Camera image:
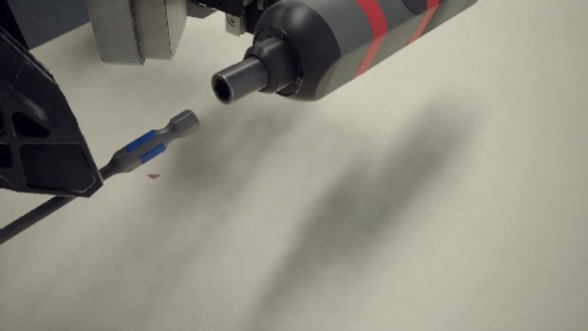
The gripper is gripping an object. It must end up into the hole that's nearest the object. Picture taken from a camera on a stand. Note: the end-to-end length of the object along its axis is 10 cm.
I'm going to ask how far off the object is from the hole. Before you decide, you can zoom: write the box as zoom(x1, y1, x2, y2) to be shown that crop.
zoom(110, 50, 240, 180)
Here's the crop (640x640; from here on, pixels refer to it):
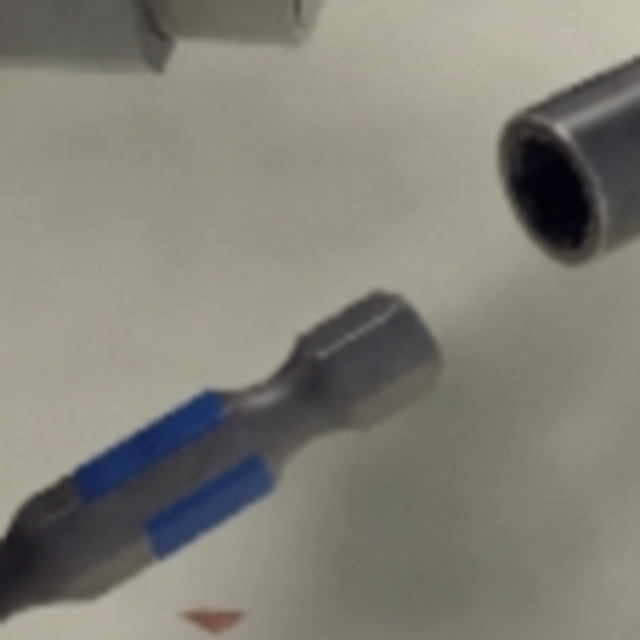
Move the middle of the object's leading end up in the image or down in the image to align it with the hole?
Up
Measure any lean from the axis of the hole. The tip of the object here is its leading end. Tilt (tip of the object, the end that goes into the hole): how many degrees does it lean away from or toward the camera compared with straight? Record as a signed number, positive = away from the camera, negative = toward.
-18°
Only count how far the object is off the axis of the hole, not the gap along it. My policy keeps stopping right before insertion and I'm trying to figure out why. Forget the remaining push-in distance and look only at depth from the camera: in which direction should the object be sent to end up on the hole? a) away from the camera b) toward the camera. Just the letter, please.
b
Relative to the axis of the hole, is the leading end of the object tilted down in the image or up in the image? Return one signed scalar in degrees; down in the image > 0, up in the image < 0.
-5
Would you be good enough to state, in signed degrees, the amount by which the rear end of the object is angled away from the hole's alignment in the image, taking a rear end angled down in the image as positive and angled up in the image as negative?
+5°
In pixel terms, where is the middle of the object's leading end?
(421, 329)
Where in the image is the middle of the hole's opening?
(549, 193)
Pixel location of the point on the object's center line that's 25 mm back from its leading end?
(64, 548)
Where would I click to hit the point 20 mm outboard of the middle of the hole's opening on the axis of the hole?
(275, 326)
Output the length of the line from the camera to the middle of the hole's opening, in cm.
12.9 cm
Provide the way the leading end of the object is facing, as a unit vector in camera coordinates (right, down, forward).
[0.78, -0.55, 0.29]
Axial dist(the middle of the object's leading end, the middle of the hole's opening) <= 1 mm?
No
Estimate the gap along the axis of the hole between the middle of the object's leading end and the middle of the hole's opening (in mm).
7.6 mm
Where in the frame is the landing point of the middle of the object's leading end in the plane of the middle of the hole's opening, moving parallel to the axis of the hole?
(515, 281)
